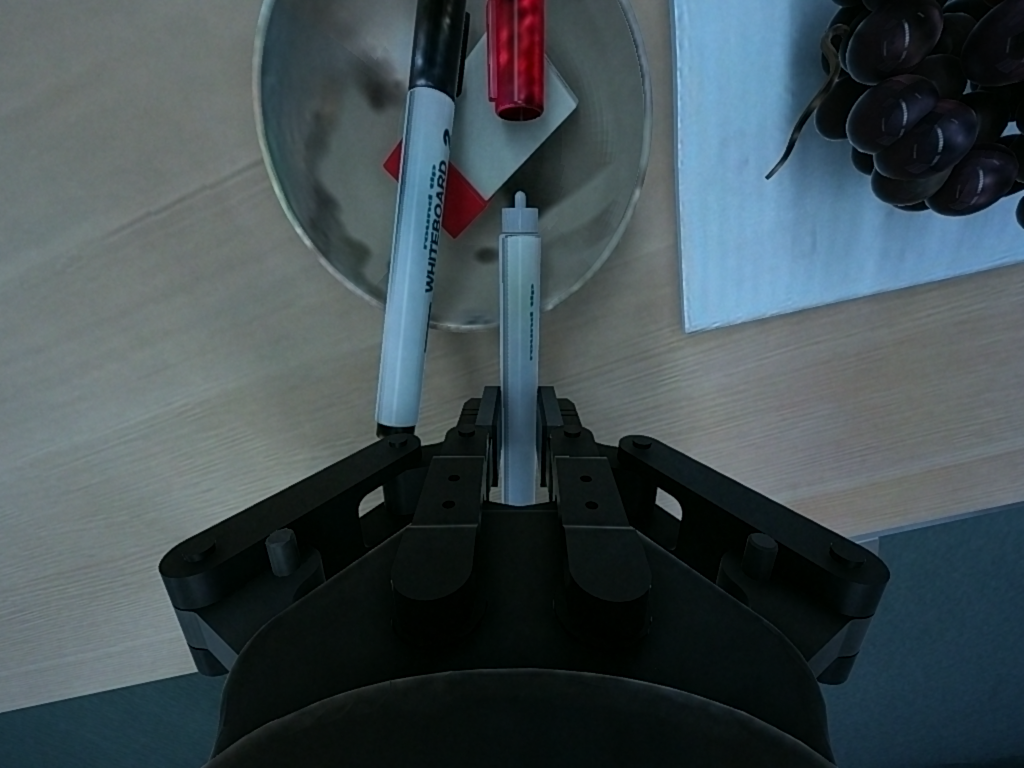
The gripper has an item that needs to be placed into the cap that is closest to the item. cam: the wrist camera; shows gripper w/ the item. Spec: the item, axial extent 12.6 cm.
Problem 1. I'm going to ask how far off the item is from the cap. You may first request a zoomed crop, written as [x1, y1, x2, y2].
[290, 20, 620, 350]
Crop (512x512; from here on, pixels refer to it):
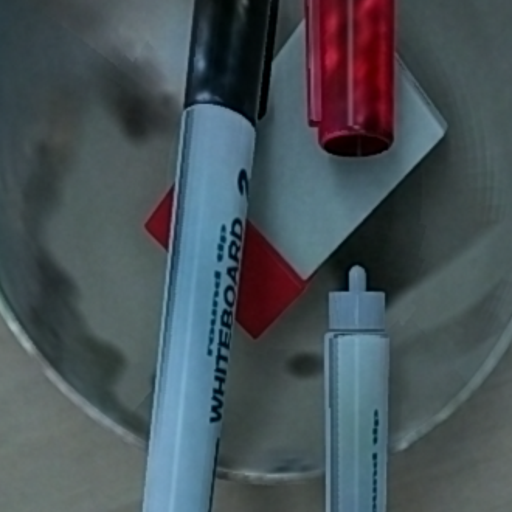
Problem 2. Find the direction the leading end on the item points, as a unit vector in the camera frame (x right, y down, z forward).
[0.00, -0.94, -0.35]
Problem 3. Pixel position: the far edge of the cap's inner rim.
(356, 157)
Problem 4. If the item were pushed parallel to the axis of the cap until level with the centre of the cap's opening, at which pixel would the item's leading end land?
(356, 142)
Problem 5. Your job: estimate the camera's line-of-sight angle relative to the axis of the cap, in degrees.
74°
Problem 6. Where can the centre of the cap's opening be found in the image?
(355, 146)
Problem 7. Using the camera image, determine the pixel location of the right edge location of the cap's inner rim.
(388, 145)
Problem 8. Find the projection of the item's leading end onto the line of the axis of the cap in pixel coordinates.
(356, 267)
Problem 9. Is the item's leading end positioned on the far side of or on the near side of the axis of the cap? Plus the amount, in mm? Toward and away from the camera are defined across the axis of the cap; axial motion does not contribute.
near side, 2.2 mm
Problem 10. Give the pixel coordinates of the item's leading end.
(357, 265)
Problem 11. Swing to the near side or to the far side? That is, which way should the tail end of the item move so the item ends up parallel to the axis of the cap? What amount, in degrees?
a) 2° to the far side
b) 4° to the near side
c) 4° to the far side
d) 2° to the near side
b
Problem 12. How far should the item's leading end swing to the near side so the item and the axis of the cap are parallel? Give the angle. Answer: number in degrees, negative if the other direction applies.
-4
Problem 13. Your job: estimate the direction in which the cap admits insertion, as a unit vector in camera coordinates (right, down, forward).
[-0.01, -0.96, -0.28]
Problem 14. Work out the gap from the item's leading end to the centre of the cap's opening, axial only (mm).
21.7 mm
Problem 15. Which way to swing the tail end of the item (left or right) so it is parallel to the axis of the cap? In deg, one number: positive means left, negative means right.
-1
